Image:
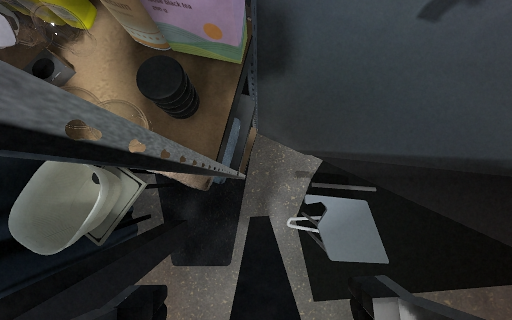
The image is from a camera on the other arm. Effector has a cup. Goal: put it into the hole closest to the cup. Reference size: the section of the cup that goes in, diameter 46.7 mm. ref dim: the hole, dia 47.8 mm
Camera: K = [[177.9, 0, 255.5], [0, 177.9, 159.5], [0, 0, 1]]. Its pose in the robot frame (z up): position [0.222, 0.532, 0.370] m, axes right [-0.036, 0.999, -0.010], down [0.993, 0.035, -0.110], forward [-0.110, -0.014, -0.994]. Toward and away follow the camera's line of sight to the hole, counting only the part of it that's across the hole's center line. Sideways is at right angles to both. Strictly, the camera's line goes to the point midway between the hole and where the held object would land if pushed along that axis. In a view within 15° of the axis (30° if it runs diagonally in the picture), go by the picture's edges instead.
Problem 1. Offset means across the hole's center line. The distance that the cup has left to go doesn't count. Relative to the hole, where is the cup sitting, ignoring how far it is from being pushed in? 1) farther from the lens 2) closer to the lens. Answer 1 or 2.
2
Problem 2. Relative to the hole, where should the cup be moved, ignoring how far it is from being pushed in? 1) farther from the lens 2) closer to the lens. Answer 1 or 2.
1
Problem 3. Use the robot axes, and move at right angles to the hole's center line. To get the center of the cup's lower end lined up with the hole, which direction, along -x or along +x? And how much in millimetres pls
Can't tell exactly from this view: somewhere between 20.0 mm +x and 30.0 mm +x. I'd look again from closer, or from another side.
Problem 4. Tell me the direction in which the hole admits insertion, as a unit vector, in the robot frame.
[0.00, 0.00, -1.00]
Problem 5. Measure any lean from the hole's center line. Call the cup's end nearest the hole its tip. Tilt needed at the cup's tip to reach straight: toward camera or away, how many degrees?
Toward, 4°
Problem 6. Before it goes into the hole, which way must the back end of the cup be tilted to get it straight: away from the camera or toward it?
The back end must be tilted 4° away from the camera.
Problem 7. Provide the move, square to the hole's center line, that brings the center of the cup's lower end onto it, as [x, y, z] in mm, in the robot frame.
[25.1, -25.4, 0.0]
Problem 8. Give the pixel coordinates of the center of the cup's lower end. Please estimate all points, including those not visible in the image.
[25, 38]
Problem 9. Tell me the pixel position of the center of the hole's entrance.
[43, 68]
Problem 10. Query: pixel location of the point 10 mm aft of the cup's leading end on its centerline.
[18, 34]
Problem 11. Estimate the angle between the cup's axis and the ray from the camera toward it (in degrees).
55
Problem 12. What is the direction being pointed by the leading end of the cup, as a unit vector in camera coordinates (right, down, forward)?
[-0.08, 0.12, 0.99]
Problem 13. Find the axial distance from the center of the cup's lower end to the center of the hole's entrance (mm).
52.2
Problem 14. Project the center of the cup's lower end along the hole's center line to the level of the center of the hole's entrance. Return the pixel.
[57, 57]
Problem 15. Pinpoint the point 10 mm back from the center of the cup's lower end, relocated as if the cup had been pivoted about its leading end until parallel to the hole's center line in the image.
[17, 34]
